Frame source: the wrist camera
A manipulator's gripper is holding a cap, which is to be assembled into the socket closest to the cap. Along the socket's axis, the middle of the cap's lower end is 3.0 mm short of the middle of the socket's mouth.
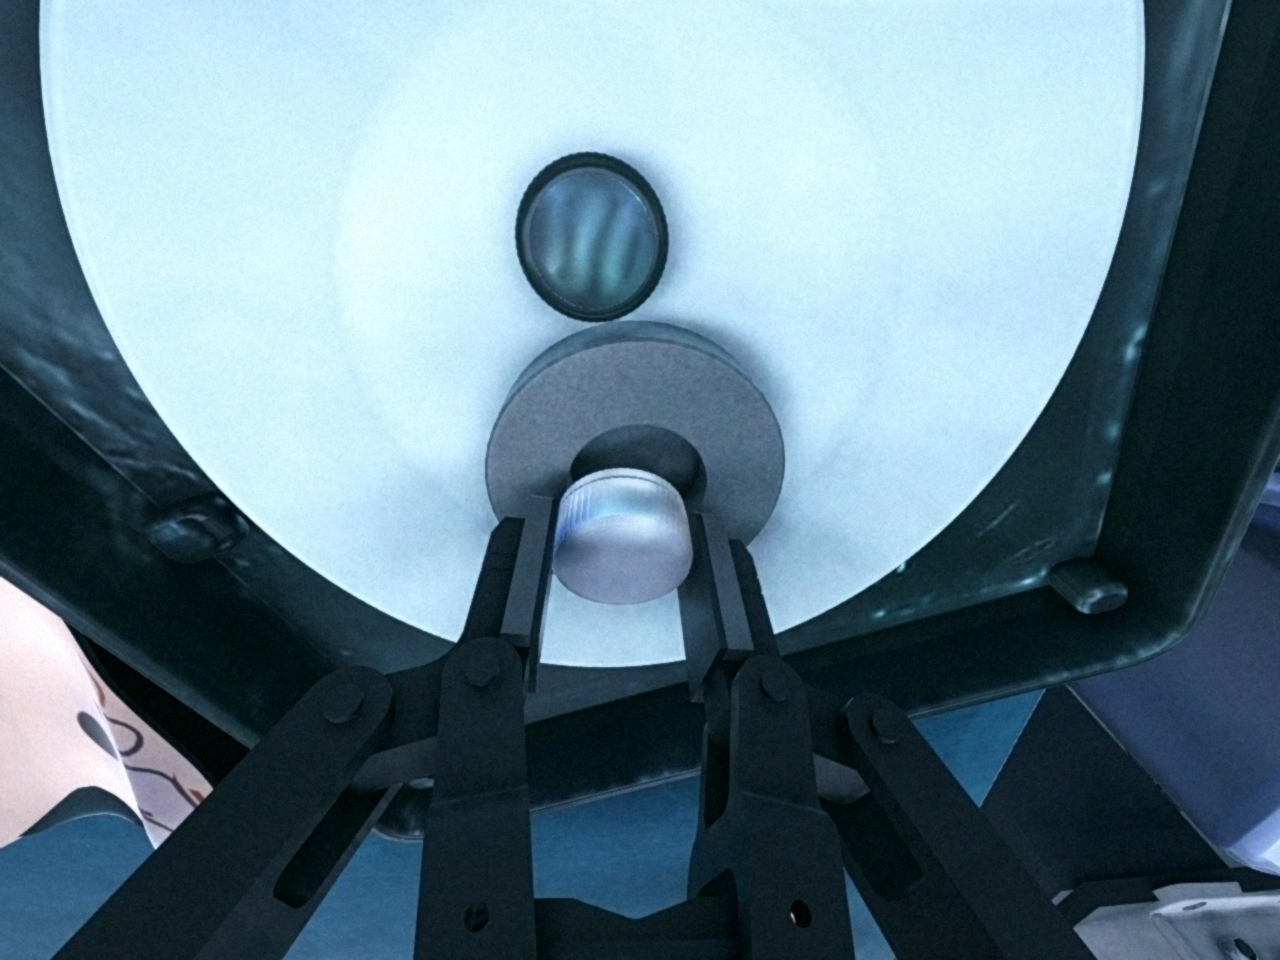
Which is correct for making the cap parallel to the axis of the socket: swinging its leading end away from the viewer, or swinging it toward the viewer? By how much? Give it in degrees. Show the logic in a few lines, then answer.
Leading end at [622, 514]
10 mm back along its center line: [622, 544]
If it were straight, that would be at [623, 539]
The difference has a component of 5.4 px away from the viewer
At about 3.22 px/mm, that's 5.4 / 3.22 = 1.7 mm
Its tail end leans asin(1.7 / 10) = 10° that way, so its leading end points toward the viewer
So: 10° away

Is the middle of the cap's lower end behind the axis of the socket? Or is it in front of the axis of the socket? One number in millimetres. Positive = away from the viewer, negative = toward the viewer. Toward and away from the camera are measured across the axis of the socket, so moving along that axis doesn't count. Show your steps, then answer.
Leading end at [622, 514], socket at [637, 487]
Gap along the axis ≈ 3.0 mm
Pushed straight in, it lands at [621, 507]
Its miss has a component of 19.5 px away from the viewer
Scale that way ≈ 3.18 px/mm
Offset = 19.5 / 3.18 = 6.1 mm
So: 6.1

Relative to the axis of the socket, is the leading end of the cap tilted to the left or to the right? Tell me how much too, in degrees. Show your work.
Leading end at [622, 514]
10 mm back along its center line: [622, 544]
If it were straight, that would be at [623, 539]
The difference has a component of 1.6 px to the left
At about 4.17 px/mm, that's 1.6 / 4.17 = 0.4 mm
Its tail end leans asin(0.4 / 10) = 2° that way, so its leading end points to the right
So: 2° right

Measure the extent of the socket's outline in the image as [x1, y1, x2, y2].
[567, 424, 706, 540]

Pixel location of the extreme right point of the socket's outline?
[706, 482]

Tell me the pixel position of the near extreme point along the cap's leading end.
[617, 467]

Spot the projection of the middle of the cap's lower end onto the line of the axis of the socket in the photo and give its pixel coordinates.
[638, 493]
